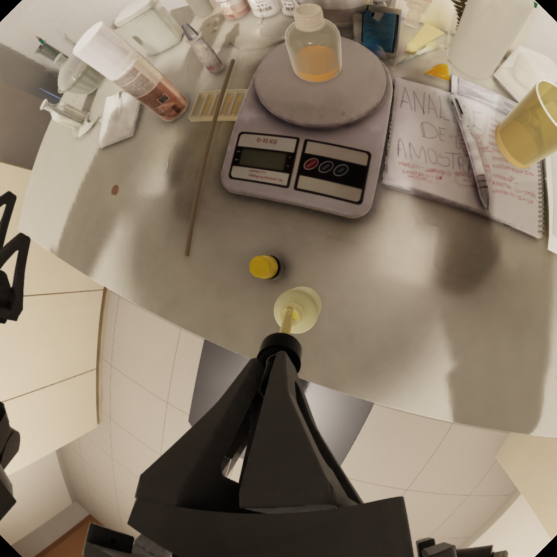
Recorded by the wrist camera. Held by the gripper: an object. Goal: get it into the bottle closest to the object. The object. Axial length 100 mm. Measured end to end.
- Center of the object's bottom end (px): (290, 308)
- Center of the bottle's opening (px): (290, 316)
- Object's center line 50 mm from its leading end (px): (283, 340)
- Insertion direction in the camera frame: [0.23, -0.02, 0.97]
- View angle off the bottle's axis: 15°
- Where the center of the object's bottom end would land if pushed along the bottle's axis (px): (290, 307)
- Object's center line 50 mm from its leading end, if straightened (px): (273, 319)

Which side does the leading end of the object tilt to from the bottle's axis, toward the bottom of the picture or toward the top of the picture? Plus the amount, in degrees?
Up, 15°

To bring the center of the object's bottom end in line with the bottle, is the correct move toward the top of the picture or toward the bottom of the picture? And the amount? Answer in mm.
Down, 7.2 mm

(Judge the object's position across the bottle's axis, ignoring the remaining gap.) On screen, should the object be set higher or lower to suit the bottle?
lower

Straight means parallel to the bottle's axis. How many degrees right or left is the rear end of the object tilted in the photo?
6° right.

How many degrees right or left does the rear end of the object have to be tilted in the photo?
6° left.
